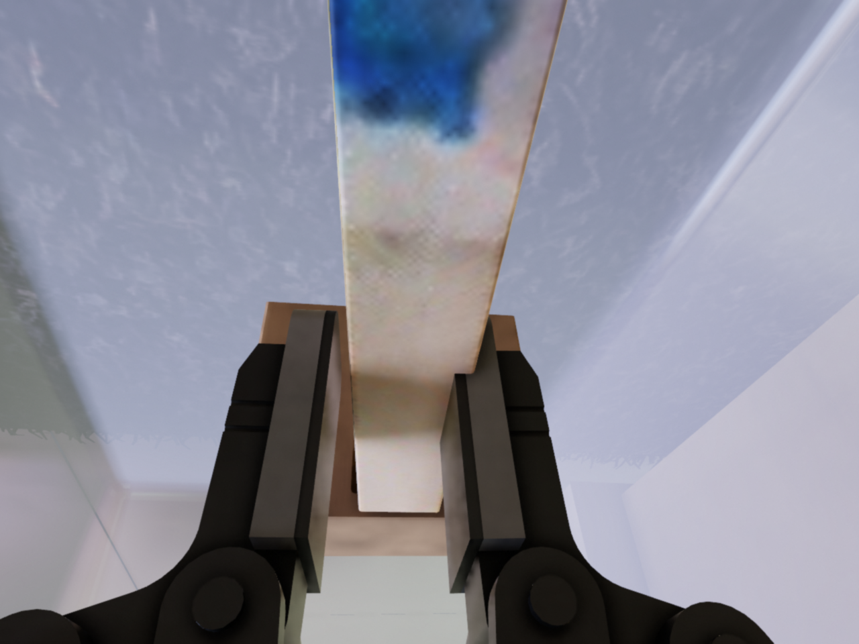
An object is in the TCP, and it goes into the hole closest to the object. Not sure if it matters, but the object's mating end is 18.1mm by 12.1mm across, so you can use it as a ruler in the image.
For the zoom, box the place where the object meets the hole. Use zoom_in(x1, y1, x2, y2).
zoom_in(230, 264, 610, 644)
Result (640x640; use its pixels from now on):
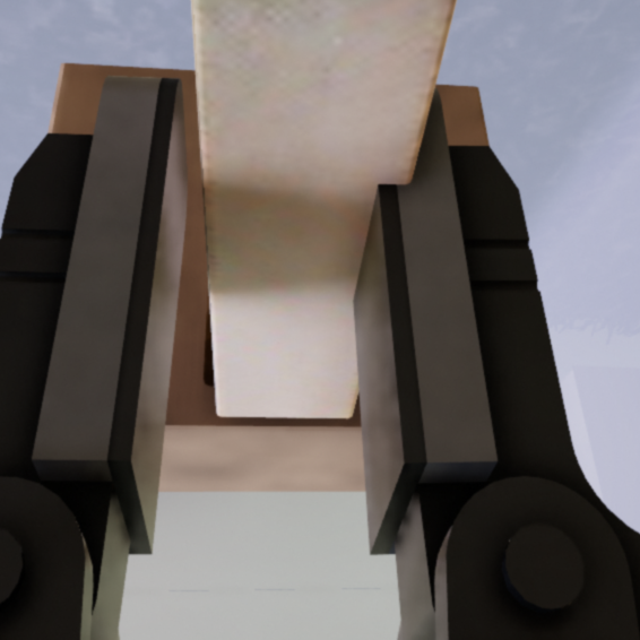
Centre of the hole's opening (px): (288, 328)
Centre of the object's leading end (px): (285, 375)
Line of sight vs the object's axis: 22°
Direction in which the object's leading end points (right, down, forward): [-0.08, 0.62, 0.78]
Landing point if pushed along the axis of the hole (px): (284, 381)
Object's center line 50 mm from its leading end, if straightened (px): (336, 157)
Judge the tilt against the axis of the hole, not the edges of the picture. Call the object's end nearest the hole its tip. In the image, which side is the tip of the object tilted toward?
Right
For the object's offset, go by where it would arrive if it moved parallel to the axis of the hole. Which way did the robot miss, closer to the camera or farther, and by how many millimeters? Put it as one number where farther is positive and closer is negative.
-8 mm
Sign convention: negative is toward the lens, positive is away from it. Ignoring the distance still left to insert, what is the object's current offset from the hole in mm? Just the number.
-8
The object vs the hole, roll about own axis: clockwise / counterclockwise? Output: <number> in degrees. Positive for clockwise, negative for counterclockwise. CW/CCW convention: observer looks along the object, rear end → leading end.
+2
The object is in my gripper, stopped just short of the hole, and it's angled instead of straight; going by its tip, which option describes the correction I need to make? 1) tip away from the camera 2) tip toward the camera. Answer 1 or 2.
2
